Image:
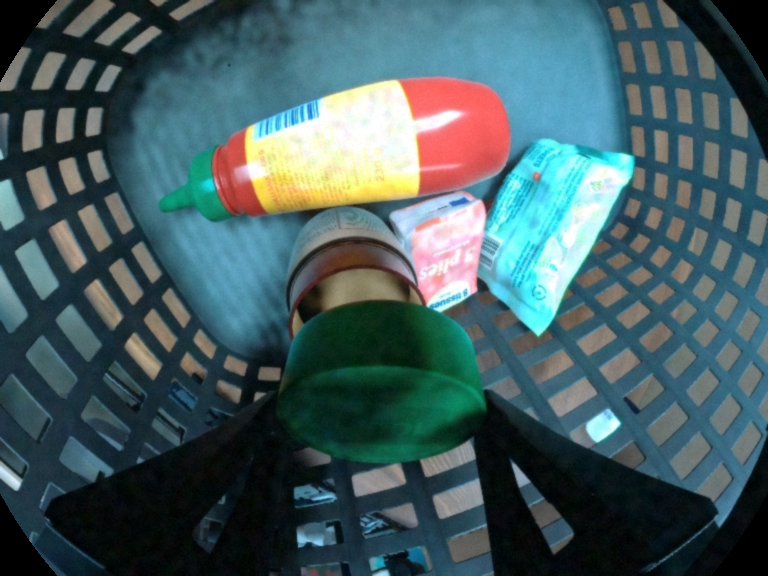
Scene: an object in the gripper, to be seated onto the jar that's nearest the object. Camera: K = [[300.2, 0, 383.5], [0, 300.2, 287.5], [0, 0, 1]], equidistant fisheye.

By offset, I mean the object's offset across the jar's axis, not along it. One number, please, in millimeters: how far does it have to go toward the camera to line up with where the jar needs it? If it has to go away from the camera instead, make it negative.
+3 mm

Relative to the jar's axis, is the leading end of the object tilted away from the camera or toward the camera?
toward

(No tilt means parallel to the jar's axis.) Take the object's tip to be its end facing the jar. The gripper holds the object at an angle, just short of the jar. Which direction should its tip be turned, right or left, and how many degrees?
Left, 12 degrees

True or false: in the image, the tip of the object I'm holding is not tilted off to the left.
True
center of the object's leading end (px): [381, 370]
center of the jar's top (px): [359, 329]
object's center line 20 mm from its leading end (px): [381, 418]
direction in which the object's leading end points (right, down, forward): [0.01, -0.60, 0.80]
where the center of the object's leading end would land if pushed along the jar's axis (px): [371, 332]
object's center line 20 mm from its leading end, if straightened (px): [393, 413]
